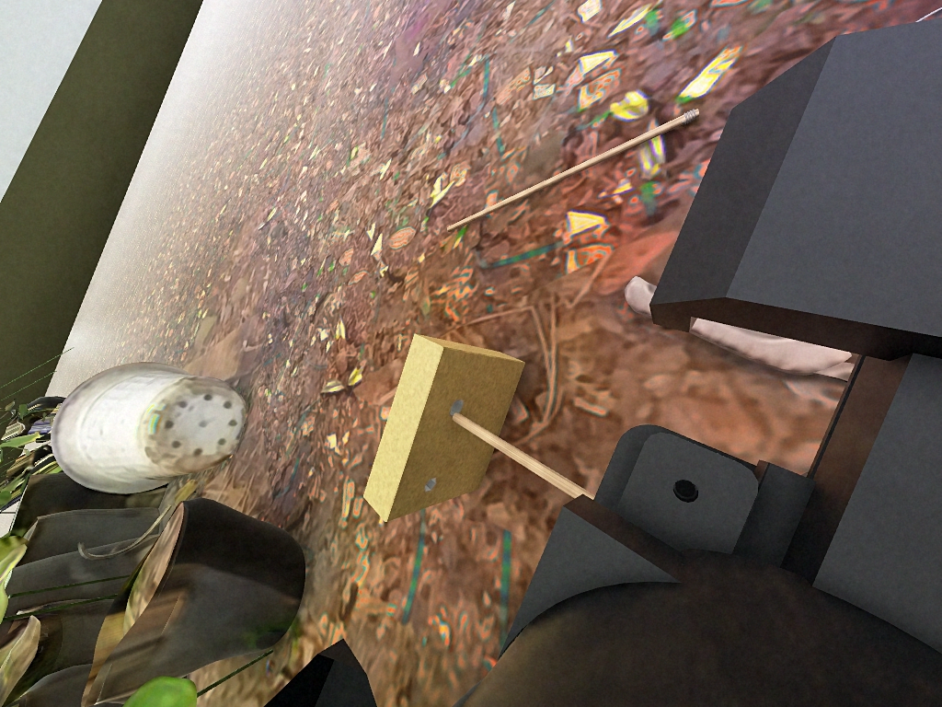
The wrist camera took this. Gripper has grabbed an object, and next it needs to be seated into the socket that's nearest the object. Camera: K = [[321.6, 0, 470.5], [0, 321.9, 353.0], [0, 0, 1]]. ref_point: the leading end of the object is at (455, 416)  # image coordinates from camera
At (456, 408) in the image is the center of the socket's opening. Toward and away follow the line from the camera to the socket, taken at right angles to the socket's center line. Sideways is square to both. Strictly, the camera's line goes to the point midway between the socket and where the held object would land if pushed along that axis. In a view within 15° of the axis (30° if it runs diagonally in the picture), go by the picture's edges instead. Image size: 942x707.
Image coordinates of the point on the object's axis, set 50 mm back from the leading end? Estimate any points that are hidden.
(529, 462)
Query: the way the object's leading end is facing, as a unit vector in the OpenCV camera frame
[-0.72, -0.31, 0.62]
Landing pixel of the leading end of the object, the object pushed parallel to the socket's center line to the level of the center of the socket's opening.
(450, 413)
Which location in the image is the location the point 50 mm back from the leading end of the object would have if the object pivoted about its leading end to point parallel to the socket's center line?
(528, 463)
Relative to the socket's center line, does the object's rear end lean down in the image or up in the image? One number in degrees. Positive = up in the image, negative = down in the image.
1
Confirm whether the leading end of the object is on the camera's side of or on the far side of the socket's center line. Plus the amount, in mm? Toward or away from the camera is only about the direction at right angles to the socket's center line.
camera's side, 2.5 mm
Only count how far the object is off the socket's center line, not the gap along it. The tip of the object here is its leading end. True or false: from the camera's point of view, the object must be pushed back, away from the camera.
True
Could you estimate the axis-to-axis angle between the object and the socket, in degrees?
1°
